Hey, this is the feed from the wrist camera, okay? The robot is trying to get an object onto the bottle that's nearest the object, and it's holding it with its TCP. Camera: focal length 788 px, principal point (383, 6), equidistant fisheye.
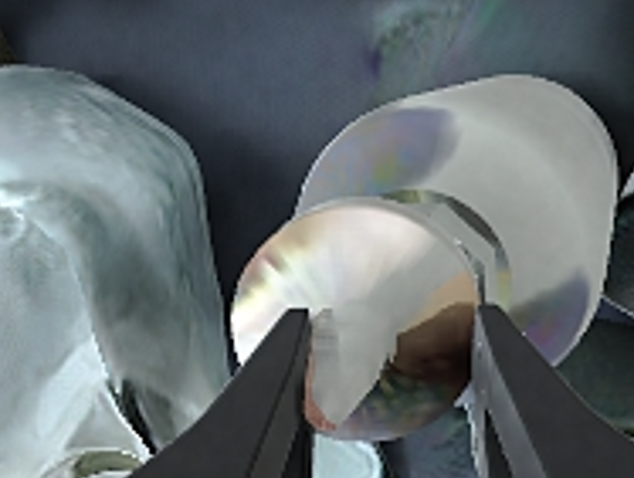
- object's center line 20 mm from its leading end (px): (348, 349)
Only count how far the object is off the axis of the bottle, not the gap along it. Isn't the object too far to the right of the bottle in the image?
No
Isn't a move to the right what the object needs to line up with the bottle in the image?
Yes
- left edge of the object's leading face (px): (252, 299)
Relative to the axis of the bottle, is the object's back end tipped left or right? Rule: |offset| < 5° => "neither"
right
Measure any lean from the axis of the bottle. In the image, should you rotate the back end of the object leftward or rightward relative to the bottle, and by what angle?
Leftward, 13°
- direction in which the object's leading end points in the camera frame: [0.09, 0.07, 0.99]
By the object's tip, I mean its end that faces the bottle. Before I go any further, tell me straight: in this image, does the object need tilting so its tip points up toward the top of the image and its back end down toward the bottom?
Yes
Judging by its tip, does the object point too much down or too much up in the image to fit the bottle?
down
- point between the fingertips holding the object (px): (393, 338)
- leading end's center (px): (364, 306)
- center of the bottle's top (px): (400, 299)
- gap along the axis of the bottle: 7 mm
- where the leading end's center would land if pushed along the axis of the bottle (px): (378, 293)
